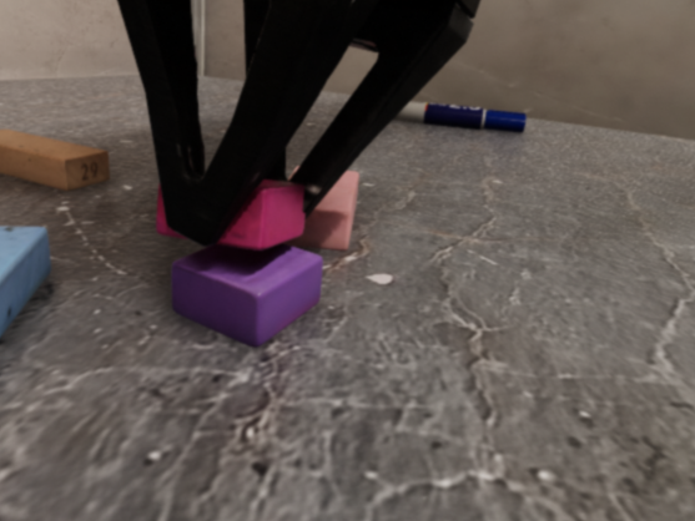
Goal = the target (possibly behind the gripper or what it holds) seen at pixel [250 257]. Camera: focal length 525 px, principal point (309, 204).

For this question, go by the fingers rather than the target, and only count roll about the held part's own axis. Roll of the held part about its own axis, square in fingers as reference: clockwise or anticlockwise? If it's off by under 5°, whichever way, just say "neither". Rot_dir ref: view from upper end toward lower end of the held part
anticlockwise
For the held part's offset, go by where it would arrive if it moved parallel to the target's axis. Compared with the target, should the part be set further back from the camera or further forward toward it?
Further forward
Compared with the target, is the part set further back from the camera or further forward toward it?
Further back
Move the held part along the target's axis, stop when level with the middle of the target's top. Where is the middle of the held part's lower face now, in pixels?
(233, 251)
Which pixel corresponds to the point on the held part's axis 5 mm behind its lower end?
(235, 217)
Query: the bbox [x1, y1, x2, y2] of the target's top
[169, 229, 325, 295]
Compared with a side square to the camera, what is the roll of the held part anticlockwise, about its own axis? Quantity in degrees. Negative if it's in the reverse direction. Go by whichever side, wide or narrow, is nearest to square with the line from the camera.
-27
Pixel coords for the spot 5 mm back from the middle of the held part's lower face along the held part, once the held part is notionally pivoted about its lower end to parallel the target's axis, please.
(234, 218)
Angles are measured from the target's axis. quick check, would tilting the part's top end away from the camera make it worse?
yes
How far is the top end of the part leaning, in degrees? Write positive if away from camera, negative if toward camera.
+12°
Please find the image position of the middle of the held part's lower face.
(233, 235)
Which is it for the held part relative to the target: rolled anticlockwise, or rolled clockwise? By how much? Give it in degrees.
anticlockwise, 12°
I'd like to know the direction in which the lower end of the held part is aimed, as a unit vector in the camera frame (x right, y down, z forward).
[-0.09, 0.99, 0.11]
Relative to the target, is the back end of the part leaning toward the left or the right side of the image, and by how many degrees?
Toward the right side, 3 degrees
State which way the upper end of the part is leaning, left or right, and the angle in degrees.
Right, 3 degrees
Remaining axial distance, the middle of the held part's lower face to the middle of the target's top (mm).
5 mm
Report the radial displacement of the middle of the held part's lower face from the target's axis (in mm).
6 mm
